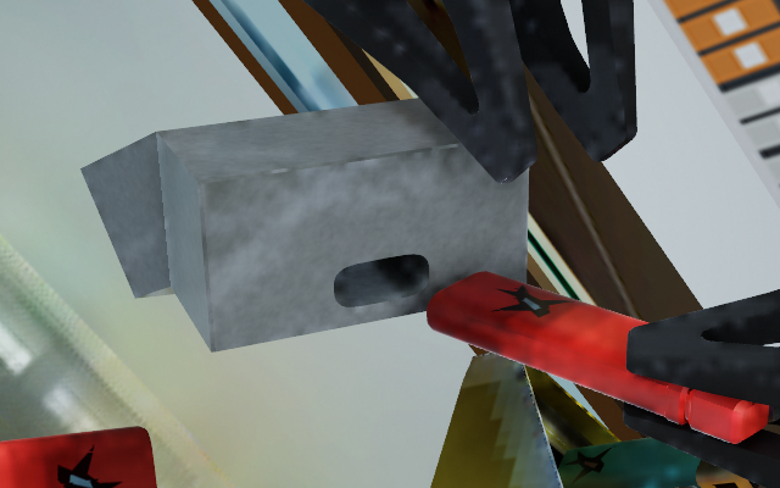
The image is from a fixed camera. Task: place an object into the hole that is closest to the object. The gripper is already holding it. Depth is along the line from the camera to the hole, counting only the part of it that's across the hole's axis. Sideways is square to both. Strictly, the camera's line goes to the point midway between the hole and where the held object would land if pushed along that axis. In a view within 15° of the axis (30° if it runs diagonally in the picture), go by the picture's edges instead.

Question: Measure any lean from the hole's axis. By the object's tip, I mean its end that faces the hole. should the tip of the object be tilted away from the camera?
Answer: yes
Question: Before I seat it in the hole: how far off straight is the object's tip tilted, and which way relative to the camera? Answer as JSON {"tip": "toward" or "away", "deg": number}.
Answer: {"tip": "toward", "deg": 17}
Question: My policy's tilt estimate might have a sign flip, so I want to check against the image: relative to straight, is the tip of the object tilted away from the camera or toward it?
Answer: The tip is tilted toward the camera.
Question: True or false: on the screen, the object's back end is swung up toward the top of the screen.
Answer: True
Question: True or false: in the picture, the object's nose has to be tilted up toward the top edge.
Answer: True
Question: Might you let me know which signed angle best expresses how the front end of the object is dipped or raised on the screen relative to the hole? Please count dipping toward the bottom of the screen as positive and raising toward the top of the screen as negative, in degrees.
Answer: +19°
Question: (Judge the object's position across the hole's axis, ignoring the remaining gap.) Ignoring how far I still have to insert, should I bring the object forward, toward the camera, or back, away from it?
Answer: I should bring it forward.
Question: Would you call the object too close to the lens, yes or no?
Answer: No
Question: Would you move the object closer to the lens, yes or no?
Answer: Yes
